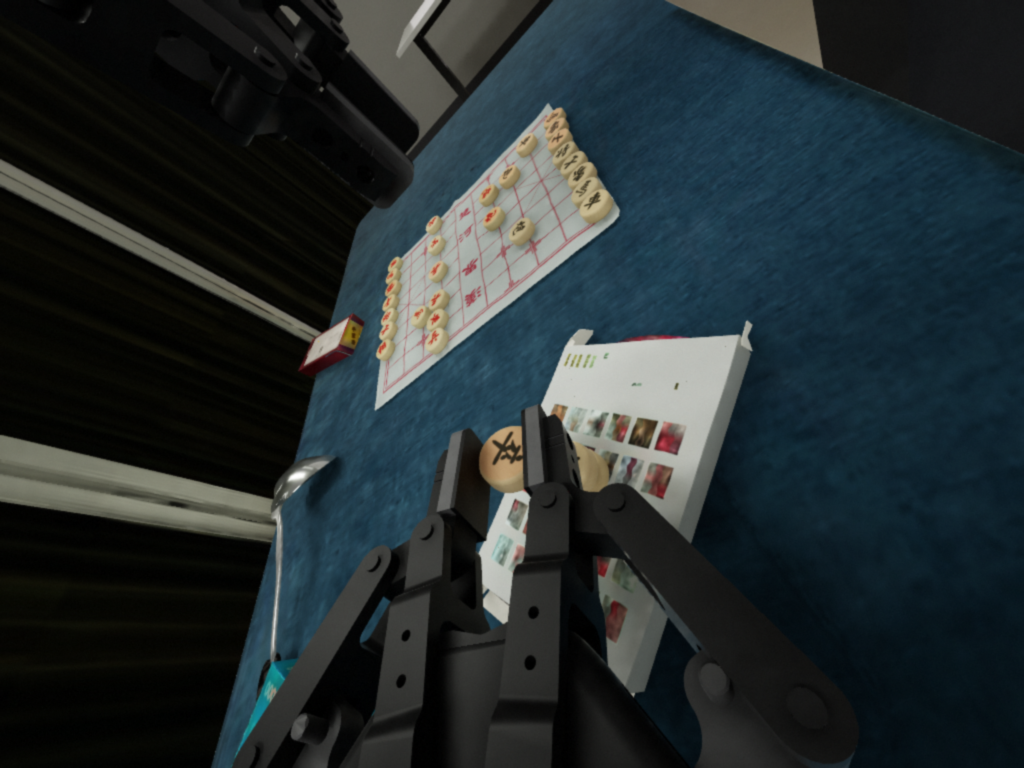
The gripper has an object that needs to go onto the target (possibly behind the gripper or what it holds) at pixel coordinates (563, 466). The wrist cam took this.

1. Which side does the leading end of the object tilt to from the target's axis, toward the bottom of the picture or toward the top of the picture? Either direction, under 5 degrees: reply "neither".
down

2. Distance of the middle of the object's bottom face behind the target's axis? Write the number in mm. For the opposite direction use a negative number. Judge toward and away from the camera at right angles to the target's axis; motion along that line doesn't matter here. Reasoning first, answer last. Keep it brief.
Leading end at (516, 464), target at (563, 466)
Gap along the axis ≈ 29.5 mm
Pushed straight on, it lands at (559, 484)
Its miss has a component of 3.6 px toward the viewer
Scale that way ≈ 1.8 px/mm
Offset = 3.6 / 1.8 = 2.0 mm
=> -2.0

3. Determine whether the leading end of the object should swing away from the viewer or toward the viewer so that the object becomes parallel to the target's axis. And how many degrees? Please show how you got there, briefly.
Leading end at (516, 464)
10 mm back along its center line: (505, 451)
If it were straight, that would be at (500, 456)
The difference has a component of 2.2 px toward the viewer
At about 1.8 px/mm, that's 2.2 / 1.8 = 1.2 mm
Its rear end leans asin(1.2 / 10) = 7° that way, so its leading end points away from the viewer
=> toward, 7 degrees
